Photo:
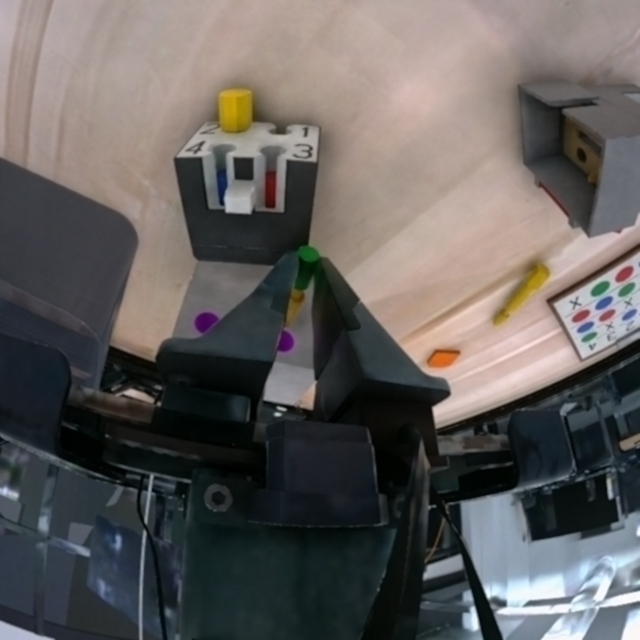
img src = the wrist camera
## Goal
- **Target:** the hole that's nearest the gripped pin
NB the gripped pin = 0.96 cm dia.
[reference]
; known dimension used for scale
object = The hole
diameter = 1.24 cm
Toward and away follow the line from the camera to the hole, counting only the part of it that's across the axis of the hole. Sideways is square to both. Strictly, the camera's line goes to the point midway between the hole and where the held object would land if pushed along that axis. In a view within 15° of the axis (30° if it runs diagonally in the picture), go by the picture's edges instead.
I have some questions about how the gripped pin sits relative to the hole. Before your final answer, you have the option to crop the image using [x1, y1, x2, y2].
[230, 260, 330, 360]
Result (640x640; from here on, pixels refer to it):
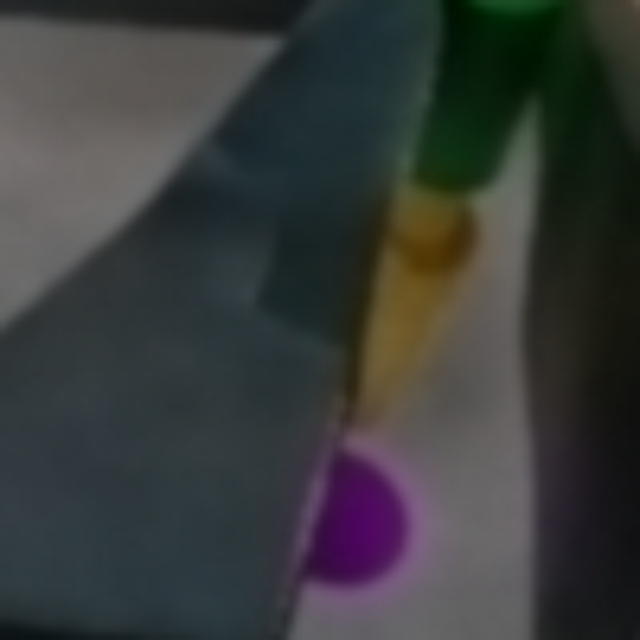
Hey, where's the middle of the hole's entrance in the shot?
(331,515)
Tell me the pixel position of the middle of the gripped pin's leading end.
(358,423)
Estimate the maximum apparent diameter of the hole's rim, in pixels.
148 px
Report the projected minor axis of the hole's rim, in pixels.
123 px
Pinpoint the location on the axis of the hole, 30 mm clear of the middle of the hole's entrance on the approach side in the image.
(443,317)
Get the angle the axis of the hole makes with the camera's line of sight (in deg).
33.2°
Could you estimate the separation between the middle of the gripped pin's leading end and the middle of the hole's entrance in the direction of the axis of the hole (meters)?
0.0008 m
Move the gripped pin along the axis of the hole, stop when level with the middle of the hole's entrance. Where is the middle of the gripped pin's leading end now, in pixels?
(355,428)
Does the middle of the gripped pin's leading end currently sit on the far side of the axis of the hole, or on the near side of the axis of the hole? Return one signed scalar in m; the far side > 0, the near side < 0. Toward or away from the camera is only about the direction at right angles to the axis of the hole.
+0.0091
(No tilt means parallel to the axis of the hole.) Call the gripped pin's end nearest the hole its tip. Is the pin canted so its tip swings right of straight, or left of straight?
Right
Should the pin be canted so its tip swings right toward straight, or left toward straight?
Left
